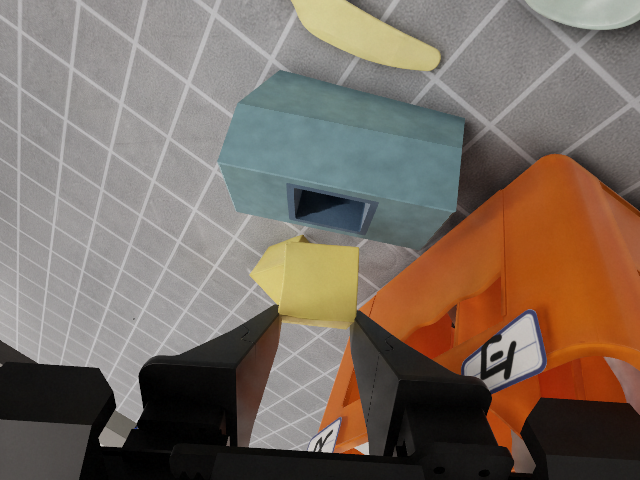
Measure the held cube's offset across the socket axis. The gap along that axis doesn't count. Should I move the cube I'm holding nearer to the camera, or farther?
I should move it nearer.
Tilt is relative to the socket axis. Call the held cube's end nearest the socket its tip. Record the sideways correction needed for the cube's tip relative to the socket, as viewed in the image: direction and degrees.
Right, 8°
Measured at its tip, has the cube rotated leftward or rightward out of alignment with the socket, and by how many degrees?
Leftward, 8°
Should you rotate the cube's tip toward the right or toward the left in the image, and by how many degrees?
Toward the right, 8°
